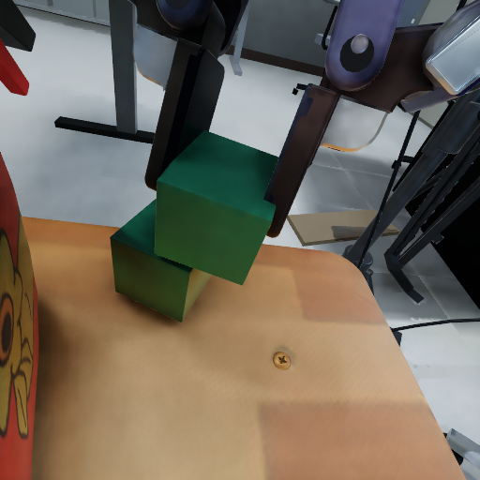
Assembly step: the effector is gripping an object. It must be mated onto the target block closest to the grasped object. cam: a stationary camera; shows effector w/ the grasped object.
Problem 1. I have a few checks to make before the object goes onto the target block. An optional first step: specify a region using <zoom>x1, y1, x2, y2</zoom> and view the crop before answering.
<zoom>30, 70, 320, 360</zoom>
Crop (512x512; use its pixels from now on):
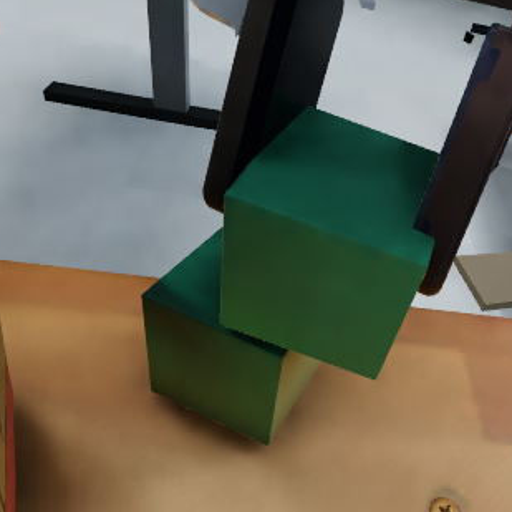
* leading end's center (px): [323, 296]
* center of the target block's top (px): [251, 281]
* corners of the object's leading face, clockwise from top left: [280, 226], [409, 273], [375, 382], [218, 325]
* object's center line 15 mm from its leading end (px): [337, 240]
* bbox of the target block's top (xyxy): [138, 220, 345, 358]
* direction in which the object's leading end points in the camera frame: [-0.23, 0.64, 0.73]
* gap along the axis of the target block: 3.2 mm

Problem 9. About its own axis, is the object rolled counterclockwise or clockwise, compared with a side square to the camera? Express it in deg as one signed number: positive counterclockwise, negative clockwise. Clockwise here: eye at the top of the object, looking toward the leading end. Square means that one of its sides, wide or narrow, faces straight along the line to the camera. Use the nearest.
-7.7

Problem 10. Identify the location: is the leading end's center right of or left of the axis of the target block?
right

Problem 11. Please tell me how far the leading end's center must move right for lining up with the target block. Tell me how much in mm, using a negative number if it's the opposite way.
-14.3

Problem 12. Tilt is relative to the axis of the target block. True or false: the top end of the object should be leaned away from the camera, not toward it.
True

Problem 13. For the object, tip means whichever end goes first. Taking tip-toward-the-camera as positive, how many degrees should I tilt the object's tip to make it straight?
7.0 degrees

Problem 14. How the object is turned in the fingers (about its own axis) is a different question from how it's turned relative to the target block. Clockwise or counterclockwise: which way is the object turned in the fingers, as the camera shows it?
counterclockwise

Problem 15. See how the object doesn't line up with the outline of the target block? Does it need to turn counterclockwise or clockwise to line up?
clockwise

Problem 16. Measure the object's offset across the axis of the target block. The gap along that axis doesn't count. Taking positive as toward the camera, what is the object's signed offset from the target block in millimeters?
+5.0 mm

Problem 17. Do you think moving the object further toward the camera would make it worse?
Yes
